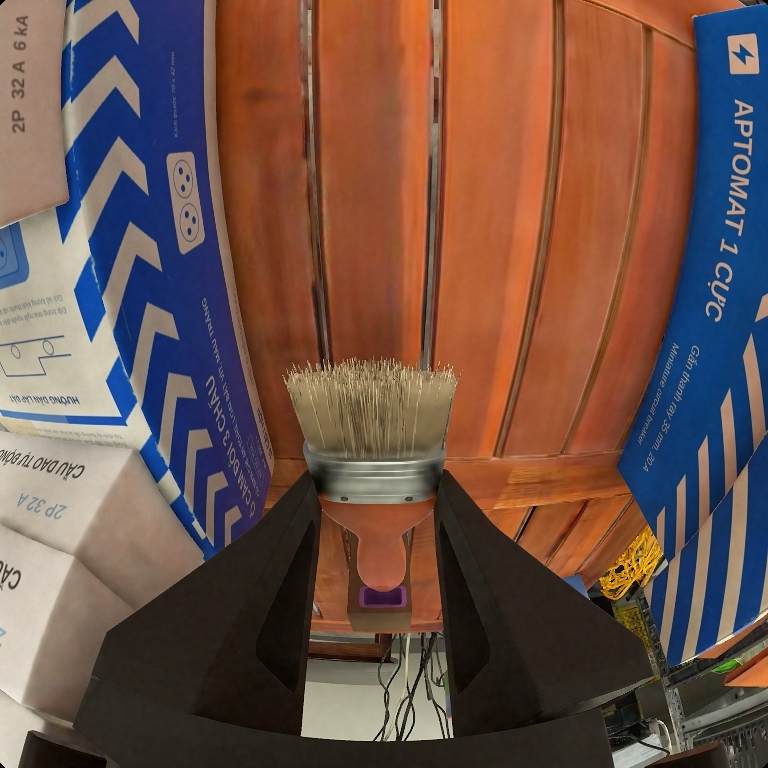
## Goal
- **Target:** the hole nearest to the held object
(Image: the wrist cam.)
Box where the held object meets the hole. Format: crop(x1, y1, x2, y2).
crop(310, 510, 440, 640)
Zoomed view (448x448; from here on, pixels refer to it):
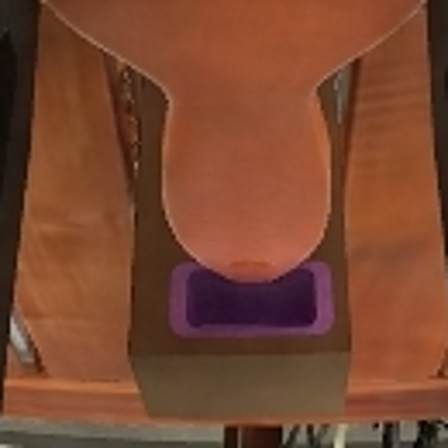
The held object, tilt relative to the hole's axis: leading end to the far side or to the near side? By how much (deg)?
9° to the far side
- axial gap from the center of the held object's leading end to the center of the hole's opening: 5.8 mm
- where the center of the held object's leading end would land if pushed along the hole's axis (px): [253, 275]
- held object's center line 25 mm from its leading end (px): [249, 221]
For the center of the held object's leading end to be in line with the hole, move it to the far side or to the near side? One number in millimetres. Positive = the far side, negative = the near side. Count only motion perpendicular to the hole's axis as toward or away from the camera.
-4.3
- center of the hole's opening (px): [251, 298]
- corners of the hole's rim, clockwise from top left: [187, 269], [314, 268], [317, 327], [185, 328]
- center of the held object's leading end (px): [252, 262]
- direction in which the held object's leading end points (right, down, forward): [0.01, 0.71, 0.70]
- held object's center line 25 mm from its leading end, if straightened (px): [248, 196]
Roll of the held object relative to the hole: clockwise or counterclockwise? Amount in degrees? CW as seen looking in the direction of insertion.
1° clockwise
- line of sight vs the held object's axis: 14°
